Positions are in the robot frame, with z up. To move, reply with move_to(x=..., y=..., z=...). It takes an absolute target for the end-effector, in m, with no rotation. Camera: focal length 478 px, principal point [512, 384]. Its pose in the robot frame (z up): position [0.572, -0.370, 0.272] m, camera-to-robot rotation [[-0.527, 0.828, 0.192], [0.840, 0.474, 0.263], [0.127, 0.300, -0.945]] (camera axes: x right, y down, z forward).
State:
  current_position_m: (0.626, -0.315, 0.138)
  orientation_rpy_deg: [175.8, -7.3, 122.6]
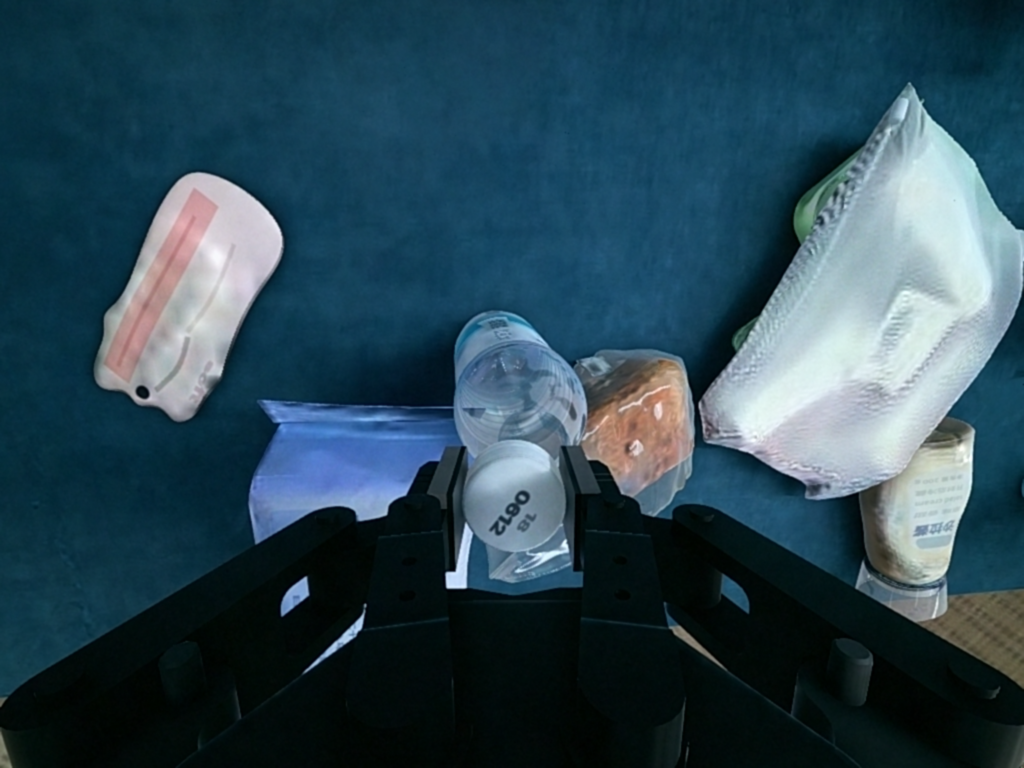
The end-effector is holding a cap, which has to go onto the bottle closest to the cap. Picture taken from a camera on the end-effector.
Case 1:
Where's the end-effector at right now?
(0.626, -0.315, 0.138)
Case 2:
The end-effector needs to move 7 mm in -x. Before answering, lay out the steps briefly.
Now at (0.626, -0.315, 0.138)
Move by (-0.007, 0.000, 0.000)
x: 0.626 - 0.007 = 0.619
y: -0.315 + 0.000 = -0.315
z: 0.138 + 0.000 = 0.138
Answer: move_to(x=0.619, y=-0.315, z=0.138)
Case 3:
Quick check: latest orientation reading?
[175.8, -7.3, 122.6]
